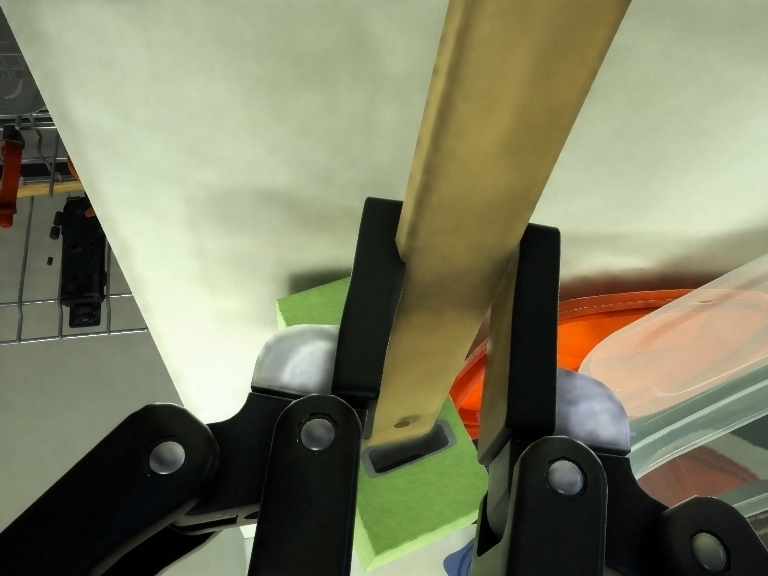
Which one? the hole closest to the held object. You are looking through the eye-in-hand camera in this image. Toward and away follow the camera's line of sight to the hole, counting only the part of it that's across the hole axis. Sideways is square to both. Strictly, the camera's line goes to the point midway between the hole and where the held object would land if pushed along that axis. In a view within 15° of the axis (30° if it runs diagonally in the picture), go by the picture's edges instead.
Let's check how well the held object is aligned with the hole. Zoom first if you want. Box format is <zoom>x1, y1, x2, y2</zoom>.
<zoom>280, 250, 520, 490</zoom>
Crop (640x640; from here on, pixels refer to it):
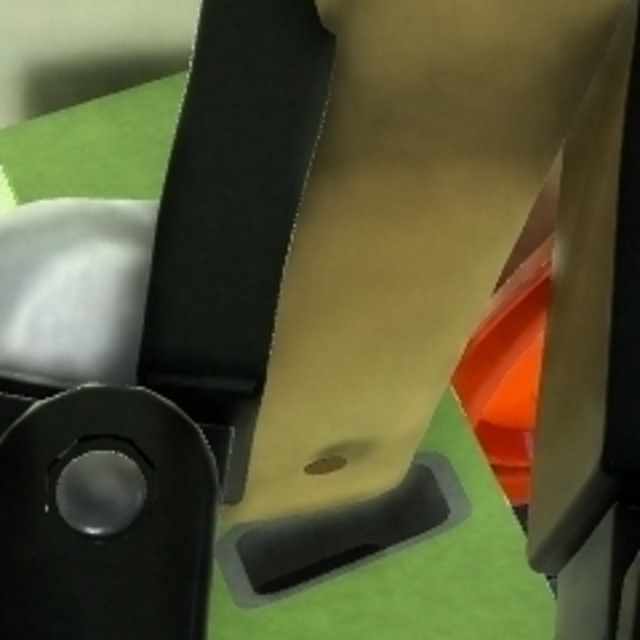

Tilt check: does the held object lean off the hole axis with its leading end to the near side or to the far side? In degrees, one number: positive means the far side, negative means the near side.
-1

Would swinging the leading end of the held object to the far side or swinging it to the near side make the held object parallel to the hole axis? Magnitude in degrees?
far side, 1 deg

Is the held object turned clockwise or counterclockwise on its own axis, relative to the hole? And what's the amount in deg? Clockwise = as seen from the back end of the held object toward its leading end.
clockwise, 12 deg

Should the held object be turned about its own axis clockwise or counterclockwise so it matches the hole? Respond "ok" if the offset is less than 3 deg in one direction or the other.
counterclockwise

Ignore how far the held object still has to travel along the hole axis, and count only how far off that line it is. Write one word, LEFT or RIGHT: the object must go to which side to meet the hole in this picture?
RIGHT

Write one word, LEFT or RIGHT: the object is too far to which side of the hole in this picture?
LEFT

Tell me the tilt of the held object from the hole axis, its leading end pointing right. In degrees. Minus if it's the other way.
1

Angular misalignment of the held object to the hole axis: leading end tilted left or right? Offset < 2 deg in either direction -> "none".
none

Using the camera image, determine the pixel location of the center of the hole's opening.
(343, 526)

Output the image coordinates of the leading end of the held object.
(291, 488)

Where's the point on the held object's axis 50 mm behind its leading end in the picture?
(355, 302)

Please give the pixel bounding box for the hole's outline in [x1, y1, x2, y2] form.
[229, 455, 455, 601]

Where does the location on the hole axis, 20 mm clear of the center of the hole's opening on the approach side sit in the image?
(369, 475)

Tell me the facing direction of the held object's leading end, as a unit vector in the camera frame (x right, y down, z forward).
[-0.10, 0.51, 0.85]

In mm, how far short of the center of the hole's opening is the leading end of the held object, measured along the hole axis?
12.9 mm

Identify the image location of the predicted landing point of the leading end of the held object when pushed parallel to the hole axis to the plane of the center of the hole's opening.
(279, 520)

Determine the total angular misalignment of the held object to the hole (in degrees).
1 deg
